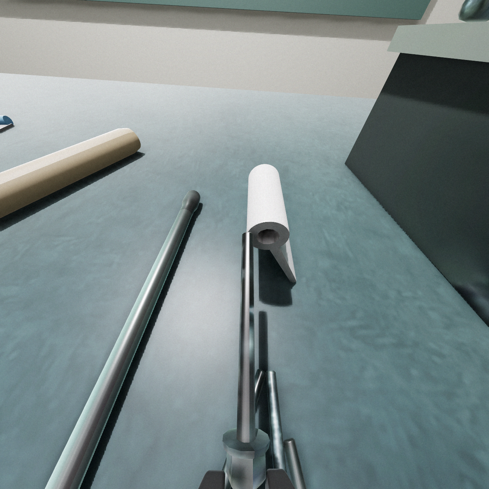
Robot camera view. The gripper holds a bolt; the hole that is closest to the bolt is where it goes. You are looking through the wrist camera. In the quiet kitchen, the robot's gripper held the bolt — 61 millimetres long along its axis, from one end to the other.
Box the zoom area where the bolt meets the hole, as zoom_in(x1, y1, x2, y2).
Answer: zoom_in(180, 190, 310, 320)
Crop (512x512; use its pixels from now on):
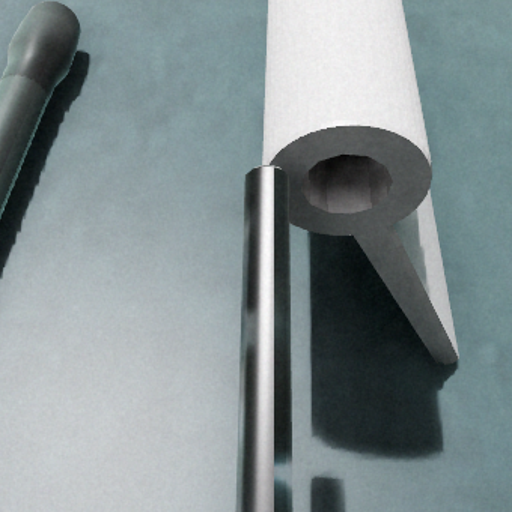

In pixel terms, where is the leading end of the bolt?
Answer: [266, 174]

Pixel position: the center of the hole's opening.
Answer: [346, 185]

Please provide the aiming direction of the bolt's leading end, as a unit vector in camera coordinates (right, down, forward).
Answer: [0.02, -0.87, 0.48]

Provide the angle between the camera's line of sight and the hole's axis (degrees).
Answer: 49

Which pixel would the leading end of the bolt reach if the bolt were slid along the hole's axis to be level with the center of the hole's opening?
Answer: [267, 144]

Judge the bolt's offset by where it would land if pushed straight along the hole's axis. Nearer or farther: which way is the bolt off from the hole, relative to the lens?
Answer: Nearer

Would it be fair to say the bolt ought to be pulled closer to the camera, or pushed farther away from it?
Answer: pushed

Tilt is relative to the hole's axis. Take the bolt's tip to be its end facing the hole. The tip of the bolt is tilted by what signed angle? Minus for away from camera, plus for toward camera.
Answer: +10°

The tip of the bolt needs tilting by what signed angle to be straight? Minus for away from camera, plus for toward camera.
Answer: -10°
